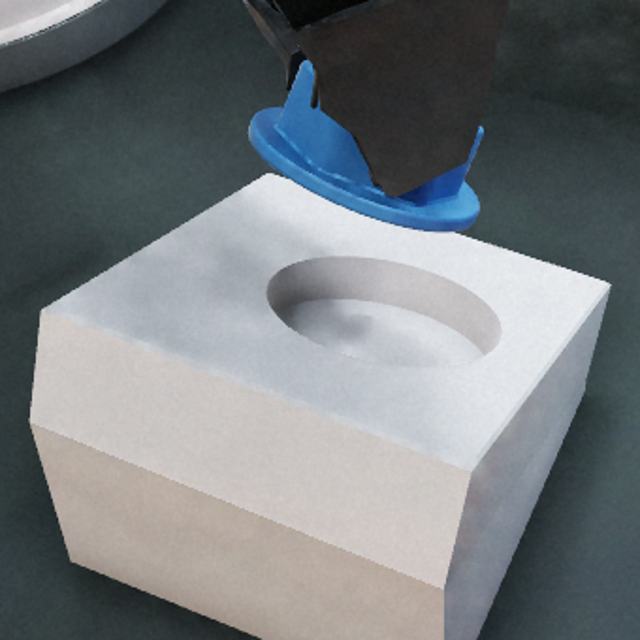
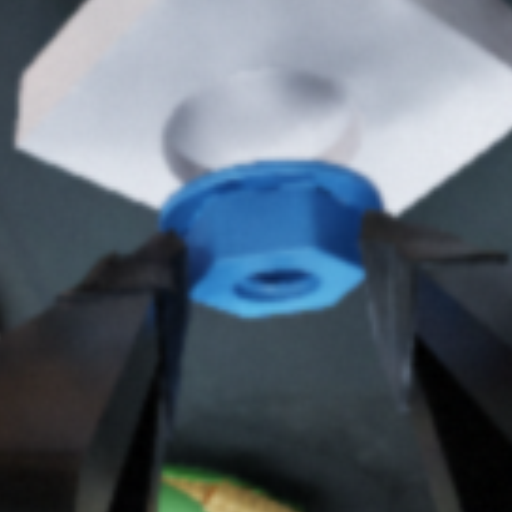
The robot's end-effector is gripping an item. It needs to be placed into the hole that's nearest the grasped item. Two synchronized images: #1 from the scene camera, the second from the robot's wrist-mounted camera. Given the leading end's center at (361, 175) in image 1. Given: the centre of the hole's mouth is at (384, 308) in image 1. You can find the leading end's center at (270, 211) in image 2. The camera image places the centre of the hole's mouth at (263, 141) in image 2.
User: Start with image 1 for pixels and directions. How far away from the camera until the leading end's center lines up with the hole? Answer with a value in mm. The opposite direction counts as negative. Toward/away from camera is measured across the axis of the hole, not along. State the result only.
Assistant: 4
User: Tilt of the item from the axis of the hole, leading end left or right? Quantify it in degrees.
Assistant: 11 degrees left
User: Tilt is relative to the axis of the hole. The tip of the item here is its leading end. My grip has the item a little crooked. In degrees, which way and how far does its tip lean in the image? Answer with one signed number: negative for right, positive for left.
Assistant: 11°
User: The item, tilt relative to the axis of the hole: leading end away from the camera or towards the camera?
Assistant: towards
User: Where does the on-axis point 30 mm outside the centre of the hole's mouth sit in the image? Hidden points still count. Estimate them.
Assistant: (422, 118)
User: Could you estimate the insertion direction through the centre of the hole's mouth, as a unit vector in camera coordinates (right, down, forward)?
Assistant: [-0.16, 0.91, 0.39]
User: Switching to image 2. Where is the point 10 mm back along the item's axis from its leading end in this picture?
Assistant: (276, 271)
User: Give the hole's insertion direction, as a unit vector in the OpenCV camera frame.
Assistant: [-0.05, -0.70, 0.72]
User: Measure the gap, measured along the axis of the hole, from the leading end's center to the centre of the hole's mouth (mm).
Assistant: 21
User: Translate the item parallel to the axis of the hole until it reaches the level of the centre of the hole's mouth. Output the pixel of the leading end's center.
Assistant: (256, 110)
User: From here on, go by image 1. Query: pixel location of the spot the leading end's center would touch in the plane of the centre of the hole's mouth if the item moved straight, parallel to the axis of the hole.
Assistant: (335, 310)
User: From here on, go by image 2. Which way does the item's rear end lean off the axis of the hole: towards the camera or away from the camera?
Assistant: away
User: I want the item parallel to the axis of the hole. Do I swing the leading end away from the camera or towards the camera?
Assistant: away
